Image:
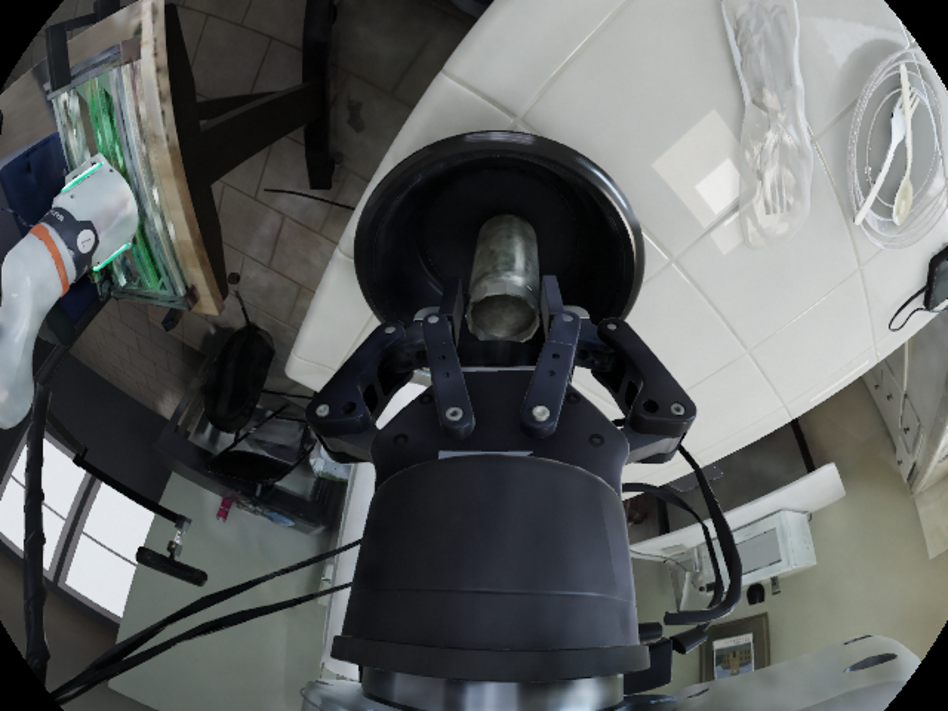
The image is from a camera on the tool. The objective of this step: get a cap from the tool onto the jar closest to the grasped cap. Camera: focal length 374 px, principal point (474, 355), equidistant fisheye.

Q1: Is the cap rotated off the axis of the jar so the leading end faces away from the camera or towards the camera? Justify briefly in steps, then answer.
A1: If it were straight, the cap would be seen about 47° from end-on
It's seen about 73° from end-on
Its rear end leans 73 - 47 = 26° away from the camera, so its leading end points towards the camera
Answer: towards

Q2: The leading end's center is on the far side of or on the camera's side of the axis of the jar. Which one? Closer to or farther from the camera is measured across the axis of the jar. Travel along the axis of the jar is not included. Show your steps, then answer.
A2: Leading end at (501, 355), jar at (502, 321)
Gap along the axis ≈ 25.7 mm
Pushed straight on, it lands at (503, 318)
Its miss has a component of 2.3 px towards the camera
Scale that way ≈ 1.44 px/mm
Offset = 2.3 / 1.44 = 1.6 mm
Answer: camera's side
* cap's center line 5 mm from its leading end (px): (500, 365)
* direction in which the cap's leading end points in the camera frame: [0.07, -0.96, 0.28]
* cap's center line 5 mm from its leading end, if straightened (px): (500, 363)
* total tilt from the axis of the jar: 26°
